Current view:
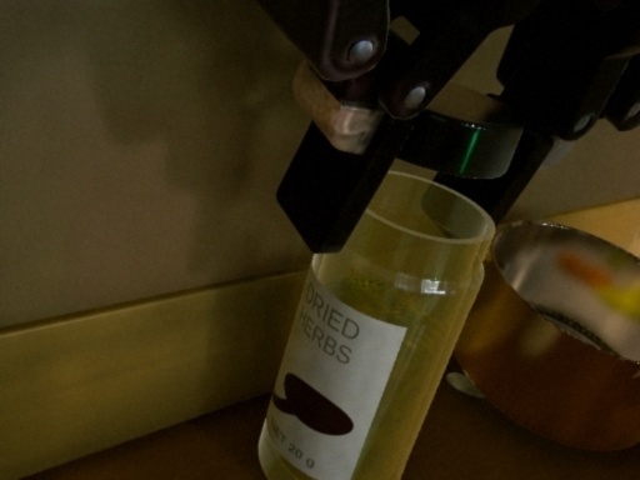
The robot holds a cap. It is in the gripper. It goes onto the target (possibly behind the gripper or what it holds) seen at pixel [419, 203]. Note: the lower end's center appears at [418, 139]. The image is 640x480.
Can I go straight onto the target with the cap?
Not yet. Shift the cap 5.1 mm to the right and 5.8 mm nearer to the camera. Then slide it straight on.
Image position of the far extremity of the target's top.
[426, 178]
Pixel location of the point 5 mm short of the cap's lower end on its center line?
[425, 120]
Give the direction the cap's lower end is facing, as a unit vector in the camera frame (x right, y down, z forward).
[-0.28, 0.87, 0.41]
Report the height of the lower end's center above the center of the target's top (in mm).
13.5 mm
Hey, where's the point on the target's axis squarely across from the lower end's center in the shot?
[437, 152]
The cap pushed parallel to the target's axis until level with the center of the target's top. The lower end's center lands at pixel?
[402, 189]
